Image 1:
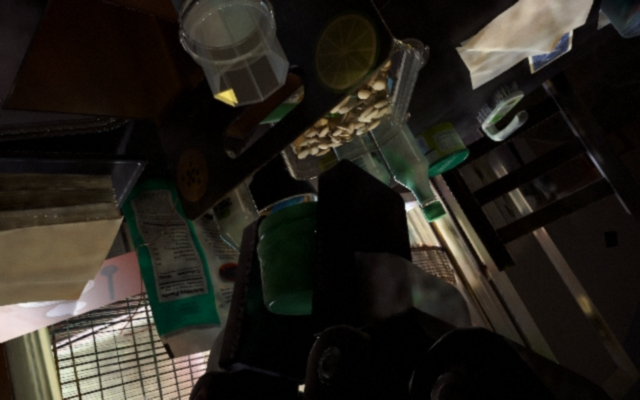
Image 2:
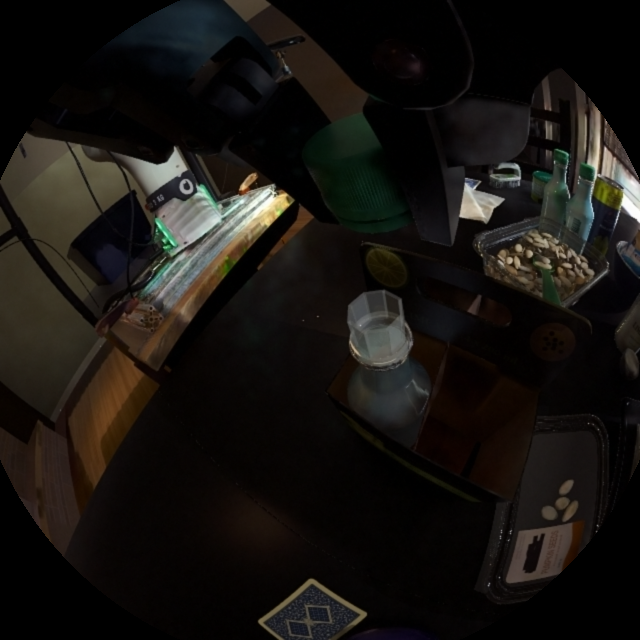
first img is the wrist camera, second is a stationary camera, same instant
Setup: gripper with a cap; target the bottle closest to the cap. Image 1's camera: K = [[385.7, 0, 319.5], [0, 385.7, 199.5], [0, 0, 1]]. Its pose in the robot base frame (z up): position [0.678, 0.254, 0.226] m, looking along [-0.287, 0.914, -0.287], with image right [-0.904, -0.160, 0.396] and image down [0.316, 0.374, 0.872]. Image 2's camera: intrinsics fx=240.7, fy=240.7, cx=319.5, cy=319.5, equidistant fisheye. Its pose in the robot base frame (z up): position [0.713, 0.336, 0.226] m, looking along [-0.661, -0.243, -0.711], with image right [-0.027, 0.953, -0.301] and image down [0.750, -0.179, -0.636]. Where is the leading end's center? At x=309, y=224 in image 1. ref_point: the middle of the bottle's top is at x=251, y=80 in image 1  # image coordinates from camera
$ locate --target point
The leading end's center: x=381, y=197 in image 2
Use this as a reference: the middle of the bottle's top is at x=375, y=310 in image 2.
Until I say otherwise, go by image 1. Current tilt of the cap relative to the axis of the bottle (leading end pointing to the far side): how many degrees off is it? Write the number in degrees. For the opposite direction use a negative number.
11
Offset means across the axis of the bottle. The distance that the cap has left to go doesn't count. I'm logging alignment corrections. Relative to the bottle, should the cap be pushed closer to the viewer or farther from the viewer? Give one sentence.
It should be pushed closer to the viewer.
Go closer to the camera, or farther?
Closer.
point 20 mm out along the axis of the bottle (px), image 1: x=280, y=145
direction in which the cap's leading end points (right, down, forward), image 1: [-0.15, -0.87, 0.47]
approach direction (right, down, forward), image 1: [-0.40, -0.87, 0.29]
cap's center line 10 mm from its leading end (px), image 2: x=369, y=164
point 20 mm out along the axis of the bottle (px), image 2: x=365, y=264
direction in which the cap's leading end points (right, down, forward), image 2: [0.41, 0.38, 0.83]
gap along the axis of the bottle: 38.7 mm
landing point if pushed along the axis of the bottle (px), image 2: x=397, y=304
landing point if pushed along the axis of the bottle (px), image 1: x=254, y=99
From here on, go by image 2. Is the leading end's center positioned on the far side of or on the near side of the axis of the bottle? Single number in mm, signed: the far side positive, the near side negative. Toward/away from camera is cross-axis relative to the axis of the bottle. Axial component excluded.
1.2
